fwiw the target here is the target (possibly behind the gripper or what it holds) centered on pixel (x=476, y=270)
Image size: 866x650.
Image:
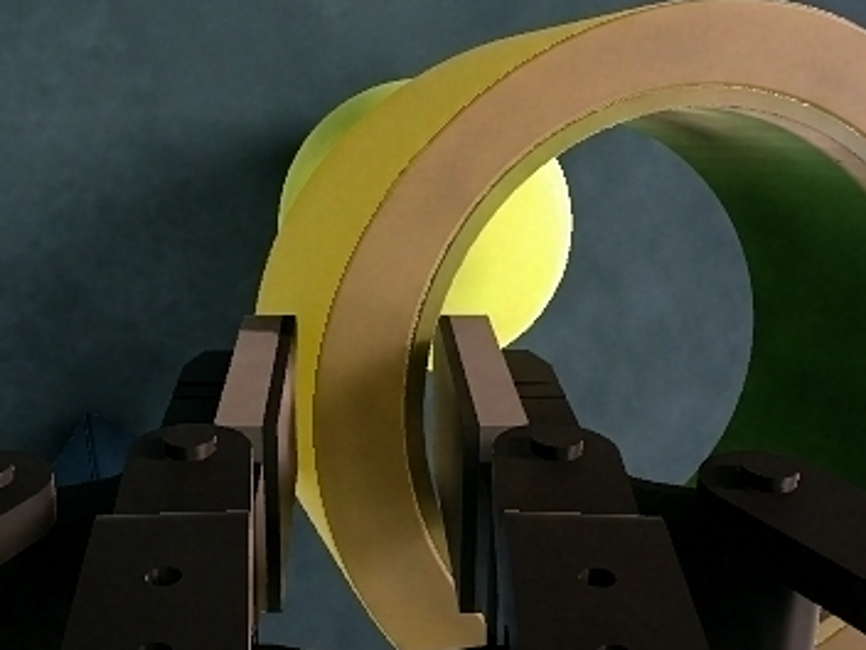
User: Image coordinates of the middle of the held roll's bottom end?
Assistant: (553, 332)

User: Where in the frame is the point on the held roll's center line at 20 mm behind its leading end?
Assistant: (604, 353)

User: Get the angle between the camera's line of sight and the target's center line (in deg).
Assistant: 29

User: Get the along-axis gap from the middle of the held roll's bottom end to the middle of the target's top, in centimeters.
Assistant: 3.55

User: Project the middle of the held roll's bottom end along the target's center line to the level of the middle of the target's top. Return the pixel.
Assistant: (476, 267)

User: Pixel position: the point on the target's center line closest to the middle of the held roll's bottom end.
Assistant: (553, 336)

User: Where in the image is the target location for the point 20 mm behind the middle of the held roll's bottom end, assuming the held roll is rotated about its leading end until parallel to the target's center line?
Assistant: (609, 379)

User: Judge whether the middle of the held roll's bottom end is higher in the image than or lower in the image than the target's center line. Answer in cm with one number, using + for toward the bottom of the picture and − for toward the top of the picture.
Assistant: -0.07

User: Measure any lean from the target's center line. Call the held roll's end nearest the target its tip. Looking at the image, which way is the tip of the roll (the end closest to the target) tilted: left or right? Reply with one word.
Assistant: right

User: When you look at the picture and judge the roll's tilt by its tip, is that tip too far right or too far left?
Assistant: The tip is too far right.

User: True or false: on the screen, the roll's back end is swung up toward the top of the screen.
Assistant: True

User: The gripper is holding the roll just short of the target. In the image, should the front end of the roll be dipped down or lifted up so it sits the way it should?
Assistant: up

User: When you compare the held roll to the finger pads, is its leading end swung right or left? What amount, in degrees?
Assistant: 13 degrees left

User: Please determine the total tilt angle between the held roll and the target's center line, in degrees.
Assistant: 13
